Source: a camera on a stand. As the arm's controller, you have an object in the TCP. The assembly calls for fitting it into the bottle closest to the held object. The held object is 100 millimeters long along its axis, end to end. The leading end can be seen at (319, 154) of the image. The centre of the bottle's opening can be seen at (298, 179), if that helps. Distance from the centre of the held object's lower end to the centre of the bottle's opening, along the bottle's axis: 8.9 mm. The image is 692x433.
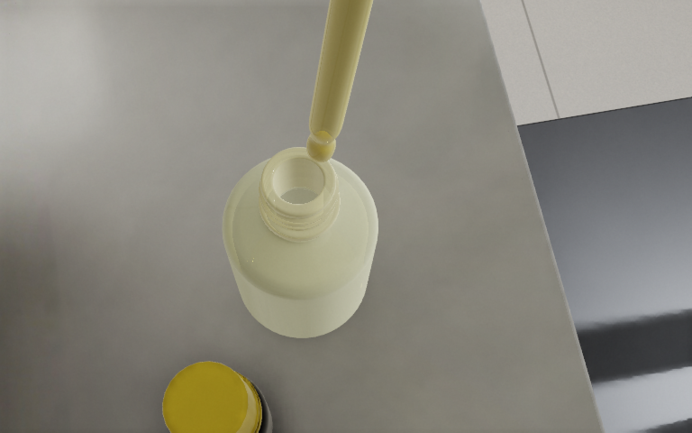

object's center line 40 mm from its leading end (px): (345, 27)
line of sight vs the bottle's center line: 24°
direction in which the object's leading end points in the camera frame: [-0.14, 0.46, 0.88]
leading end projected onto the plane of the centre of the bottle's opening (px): (318, 171)
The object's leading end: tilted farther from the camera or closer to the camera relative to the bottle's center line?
closer
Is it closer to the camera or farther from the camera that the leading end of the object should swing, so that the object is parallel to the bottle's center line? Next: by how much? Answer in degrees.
farther, 6°
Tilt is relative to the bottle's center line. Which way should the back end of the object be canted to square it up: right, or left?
It should be canted left.
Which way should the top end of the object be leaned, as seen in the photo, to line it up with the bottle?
Left
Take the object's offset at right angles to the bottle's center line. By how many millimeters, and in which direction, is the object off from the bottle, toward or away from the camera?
2 mm away from the camera
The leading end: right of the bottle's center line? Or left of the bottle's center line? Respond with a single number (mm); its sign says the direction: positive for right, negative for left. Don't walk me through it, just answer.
+5
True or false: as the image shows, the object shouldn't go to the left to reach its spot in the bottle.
False
